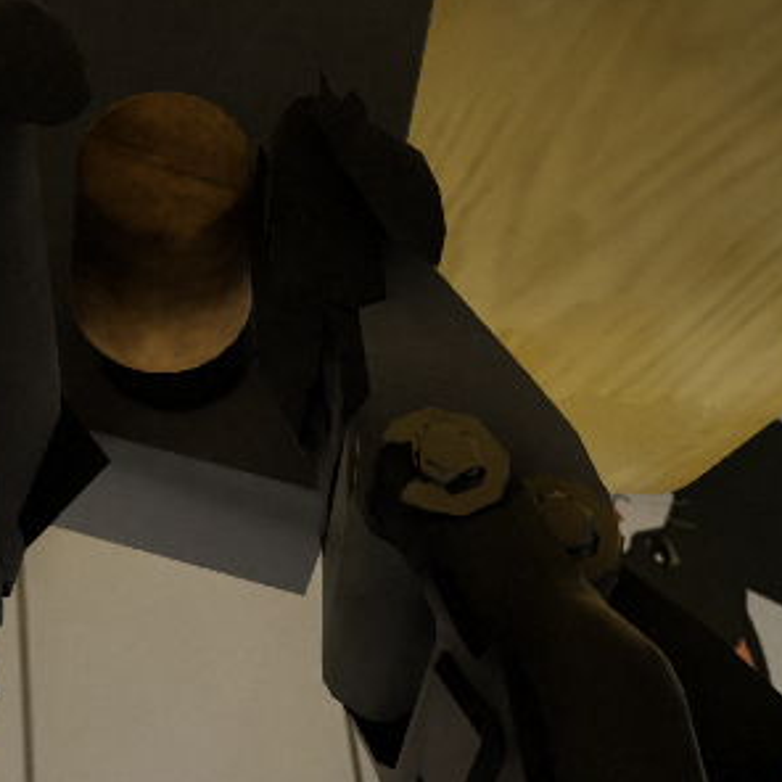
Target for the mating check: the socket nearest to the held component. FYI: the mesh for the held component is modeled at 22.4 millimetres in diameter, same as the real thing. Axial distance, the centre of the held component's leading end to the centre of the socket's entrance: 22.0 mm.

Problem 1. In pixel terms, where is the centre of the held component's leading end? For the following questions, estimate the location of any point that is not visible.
(161, 288)
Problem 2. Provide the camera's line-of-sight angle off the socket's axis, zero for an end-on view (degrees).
29 degrees
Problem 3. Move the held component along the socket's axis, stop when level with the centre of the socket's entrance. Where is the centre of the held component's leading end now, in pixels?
(159, 371)
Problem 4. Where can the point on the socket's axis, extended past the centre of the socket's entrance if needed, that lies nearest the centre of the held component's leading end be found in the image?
(178, 248)
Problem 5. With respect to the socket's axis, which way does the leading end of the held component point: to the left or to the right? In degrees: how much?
0 degrees
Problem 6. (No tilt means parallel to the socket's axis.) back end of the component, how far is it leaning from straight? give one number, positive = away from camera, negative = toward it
-6°
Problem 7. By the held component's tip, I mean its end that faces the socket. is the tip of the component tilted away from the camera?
yes
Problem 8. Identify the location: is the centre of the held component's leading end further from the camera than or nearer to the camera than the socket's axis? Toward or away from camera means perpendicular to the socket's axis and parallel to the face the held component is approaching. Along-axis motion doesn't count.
Nearer
